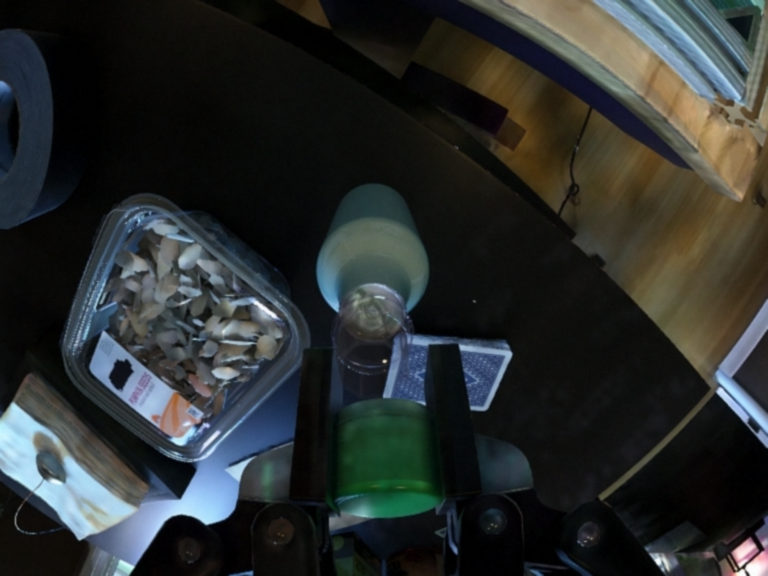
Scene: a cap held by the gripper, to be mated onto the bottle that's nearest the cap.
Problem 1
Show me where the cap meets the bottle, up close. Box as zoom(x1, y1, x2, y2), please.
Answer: zoom(280, 260, 550, 530)
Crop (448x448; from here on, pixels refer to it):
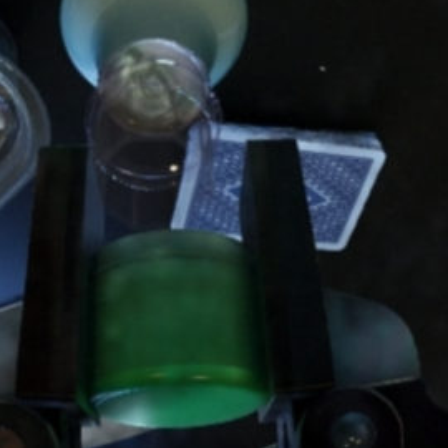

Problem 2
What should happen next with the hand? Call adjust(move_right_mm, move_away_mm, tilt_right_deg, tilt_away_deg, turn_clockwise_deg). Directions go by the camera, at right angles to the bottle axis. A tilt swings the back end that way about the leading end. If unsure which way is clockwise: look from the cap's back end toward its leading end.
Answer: adjust(-2.6, -5.3, 0, -17, 0)
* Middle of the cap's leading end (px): (173, 273)
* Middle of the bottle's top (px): (153, 184)
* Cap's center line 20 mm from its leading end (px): (178, 404)
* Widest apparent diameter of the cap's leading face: 177 px
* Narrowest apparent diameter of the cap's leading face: 82 px
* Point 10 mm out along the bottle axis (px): (153, 225)
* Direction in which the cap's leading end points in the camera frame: [-0.03, -0.66, 0.75]
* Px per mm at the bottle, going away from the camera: 5.0
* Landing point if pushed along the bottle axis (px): (170, 209)
